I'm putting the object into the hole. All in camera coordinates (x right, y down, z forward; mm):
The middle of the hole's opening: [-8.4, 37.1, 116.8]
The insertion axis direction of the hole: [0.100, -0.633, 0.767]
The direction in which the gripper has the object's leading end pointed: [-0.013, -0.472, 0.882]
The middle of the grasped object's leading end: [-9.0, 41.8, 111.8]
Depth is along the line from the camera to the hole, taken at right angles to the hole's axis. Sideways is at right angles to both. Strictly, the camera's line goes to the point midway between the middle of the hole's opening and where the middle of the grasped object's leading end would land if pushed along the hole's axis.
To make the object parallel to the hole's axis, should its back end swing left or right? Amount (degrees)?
left, 5°

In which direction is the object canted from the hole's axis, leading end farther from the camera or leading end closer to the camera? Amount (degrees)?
farther, 12°

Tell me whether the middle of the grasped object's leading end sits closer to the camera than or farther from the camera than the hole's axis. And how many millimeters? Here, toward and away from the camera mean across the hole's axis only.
farther, 0.3 mm
